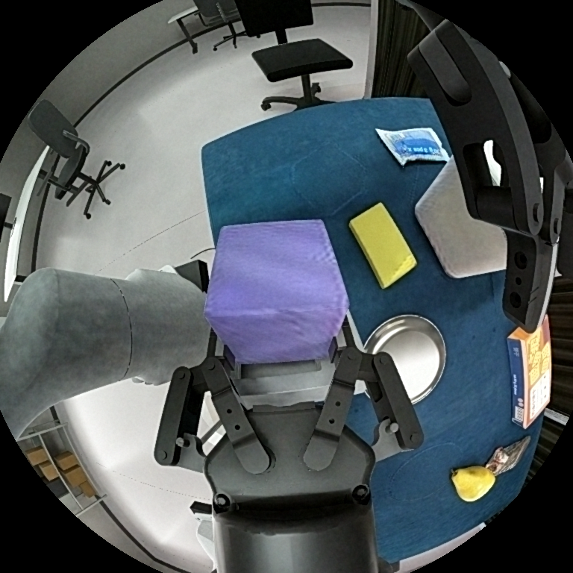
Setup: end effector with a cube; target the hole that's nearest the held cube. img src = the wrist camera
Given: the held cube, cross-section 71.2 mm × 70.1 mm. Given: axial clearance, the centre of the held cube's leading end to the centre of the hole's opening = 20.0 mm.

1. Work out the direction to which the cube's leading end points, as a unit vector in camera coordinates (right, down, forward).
[0.02, 0.62, 0.78]
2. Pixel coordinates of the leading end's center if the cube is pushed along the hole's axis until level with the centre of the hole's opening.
(281, 335)
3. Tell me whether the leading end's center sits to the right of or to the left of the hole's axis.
Right
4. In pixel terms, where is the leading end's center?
(279, 321)
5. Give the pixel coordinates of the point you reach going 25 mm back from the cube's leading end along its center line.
(277, 304)
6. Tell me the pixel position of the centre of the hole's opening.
(273, 339)
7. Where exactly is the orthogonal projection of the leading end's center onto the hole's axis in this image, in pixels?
(271, 325)
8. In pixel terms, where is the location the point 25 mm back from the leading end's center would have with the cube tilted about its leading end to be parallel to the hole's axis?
(277, 299)
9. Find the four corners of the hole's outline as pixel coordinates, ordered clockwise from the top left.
(236, 312), (307, 305), (322, 370), (232, 379)
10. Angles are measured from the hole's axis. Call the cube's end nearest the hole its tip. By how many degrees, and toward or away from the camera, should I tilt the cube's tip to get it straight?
10.2 degrees, toward the camera.
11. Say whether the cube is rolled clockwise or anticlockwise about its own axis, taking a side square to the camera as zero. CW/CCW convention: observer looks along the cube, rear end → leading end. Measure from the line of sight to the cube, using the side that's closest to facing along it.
Clockwise
